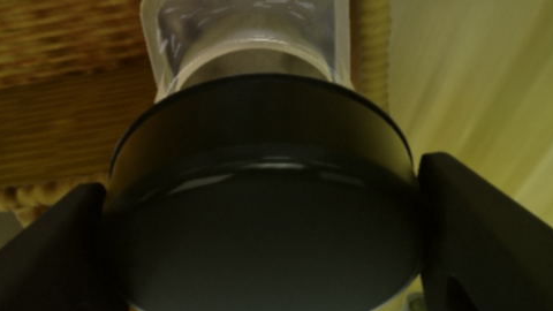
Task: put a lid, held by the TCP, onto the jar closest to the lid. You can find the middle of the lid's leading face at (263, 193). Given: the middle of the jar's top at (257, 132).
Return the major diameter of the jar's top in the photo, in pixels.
210 px

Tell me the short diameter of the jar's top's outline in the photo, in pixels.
173 px

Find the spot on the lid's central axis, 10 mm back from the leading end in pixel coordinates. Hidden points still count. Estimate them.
(266, 251)

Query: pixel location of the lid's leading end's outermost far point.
(268, 269)

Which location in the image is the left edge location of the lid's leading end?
(116, 201)

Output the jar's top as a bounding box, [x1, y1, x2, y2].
[151, 31, 360, 206]

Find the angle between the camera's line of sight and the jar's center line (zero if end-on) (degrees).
35°

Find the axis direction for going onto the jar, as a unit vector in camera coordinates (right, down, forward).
[-0.06, -0.63, 0.78]

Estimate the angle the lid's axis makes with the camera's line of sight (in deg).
50°

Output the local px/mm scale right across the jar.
5.5

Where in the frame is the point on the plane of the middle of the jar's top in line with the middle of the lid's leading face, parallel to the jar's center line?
(258, 125)

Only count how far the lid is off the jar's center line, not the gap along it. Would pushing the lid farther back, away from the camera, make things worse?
No

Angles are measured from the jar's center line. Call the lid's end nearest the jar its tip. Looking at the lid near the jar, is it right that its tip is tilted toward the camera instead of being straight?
Yes

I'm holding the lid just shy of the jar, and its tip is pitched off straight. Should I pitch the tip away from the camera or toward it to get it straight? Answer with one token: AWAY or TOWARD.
AWAY

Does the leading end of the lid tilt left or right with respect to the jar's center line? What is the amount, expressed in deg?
Right, 1°
